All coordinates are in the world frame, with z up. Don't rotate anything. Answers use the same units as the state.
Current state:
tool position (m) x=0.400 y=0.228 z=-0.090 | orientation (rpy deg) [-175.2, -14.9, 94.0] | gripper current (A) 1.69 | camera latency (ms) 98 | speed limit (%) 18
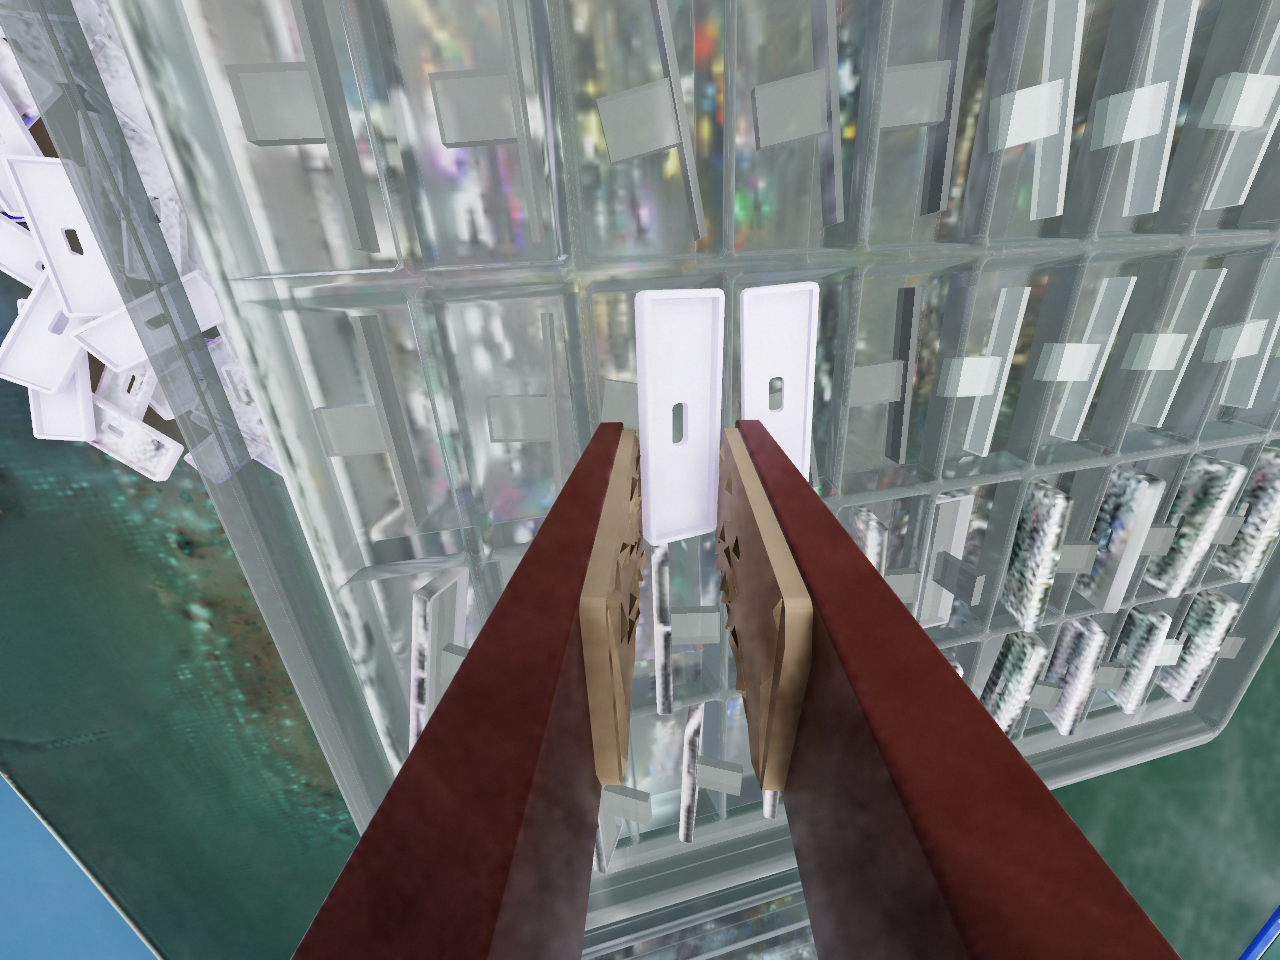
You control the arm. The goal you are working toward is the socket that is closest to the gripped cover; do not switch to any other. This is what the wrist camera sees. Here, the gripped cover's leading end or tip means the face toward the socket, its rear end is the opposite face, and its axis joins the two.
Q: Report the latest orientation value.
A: [-175.2, -14.9, 94.0]

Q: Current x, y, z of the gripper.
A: x=0.400 y=0.228 z=-0.090
